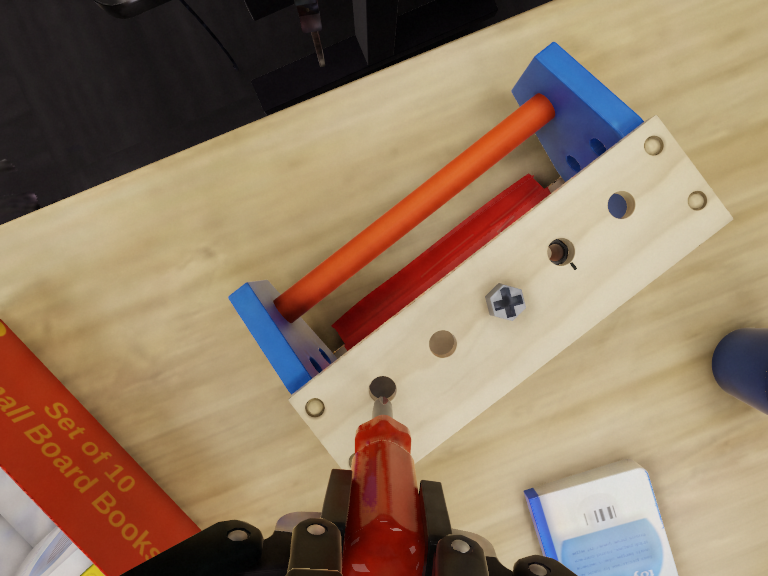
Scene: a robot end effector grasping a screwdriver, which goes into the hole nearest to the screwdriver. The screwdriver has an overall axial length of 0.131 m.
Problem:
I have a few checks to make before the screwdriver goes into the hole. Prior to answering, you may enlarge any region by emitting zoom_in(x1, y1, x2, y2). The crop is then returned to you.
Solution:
zoom_in(320, 360, 420, 460)
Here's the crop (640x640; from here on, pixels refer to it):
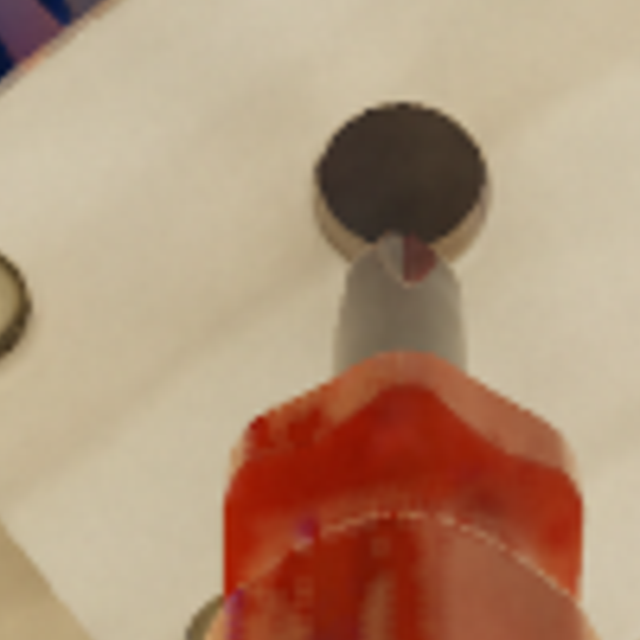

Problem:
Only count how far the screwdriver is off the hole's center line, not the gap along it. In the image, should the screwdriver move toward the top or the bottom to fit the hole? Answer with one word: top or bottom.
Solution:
top

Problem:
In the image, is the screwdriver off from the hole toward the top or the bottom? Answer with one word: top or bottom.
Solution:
bottom

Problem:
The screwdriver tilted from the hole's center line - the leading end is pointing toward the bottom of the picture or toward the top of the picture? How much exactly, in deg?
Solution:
5° up

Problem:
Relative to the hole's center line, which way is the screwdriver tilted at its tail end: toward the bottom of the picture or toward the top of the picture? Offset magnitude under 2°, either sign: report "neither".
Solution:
Down

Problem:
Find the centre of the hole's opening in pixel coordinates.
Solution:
[401, 191]

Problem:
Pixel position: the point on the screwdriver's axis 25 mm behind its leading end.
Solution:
[399, 370]

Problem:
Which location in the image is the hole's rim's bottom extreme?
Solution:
[401, 278]

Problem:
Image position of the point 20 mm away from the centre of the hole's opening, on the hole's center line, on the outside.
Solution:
[403, 253]

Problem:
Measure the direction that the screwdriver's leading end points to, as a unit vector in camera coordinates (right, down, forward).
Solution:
[-0.01, -0.13, 0.99]

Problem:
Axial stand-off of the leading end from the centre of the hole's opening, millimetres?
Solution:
Can't tell exactly when looking along the axis: about 0 to 25 mm. A side view would help.

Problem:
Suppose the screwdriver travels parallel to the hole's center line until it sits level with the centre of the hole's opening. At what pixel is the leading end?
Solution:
[399, 248]

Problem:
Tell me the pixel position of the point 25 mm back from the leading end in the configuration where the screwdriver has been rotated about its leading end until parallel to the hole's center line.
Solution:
[401, 342]

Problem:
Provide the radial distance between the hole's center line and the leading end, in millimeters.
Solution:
4.9
